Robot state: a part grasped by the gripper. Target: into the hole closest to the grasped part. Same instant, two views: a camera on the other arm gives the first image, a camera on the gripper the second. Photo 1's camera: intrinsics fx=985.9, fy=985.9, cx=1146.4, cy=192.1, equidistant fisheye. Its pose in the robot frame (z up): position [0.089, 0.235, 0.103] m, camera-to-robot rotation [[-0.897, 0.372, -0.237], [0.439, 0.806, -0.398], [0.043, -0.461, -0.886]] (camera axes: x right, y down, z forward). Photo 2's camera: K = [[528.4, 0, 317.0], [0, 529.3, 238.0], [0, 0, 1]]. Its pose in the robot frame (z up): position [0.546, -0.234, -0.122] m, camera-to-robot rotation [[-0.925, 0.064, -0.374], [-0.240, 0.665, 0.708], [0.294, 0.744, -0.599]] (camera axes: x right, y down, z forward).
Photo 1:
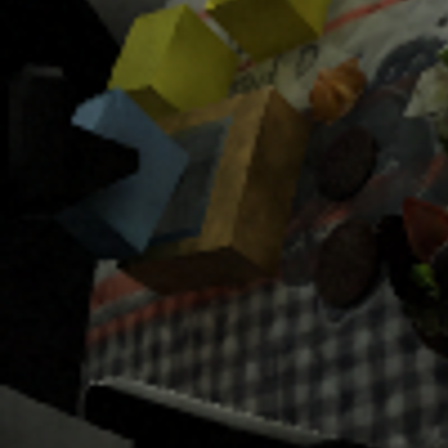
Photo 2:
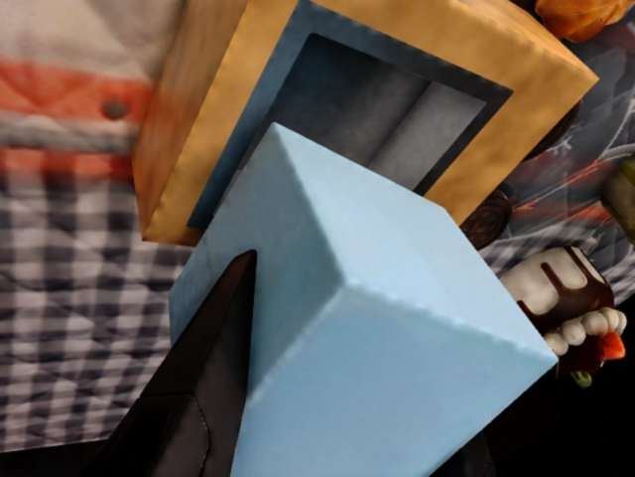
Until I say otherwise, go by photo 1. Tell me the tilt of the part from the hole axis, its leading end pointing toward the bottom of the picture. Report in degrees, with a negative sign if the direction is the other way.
5.0
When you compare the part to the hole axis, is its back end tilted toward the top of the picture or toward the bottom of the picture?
up
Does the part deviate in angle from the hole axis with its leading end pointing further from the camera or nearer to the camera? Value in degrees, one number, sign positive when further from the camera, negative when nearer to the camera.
-12.4
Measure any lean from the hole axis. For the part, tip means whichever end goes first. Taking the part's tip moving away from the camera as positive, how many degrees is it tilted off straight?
-12.4°
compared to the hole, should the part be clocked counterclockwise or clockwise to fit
counterclockwise
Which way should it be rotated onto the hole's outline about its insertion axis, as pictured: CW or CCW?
CCW
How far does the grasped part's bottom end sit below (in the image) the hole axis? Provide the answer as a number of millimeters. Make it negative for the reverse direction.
24
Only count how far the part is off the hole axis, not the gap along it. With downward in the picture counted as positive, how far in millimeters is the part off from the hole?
+24 mm
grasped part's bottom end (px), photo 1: (144, 210)
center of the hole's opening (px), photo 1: (178, 182)
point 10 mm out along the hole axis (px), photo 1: (167, 174)
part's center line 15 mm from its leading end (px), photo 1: (126, 194)
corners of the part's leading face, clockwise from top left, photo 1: (146, 172), (190, 157), (144, 254), (102, 262)
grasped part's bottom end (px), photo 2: (308, 249)
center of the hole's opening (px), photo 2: (348, 159)
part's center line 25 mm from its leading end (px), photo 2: (330, 307)
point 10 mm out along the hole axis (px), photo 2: (360, 182)
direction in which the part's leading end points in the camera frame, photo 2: [-0.25, -0.59, 0.77]
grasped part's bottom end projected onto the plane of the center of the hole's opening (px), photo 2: (294, 212)
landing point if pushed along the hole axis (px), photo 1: (162, 223)
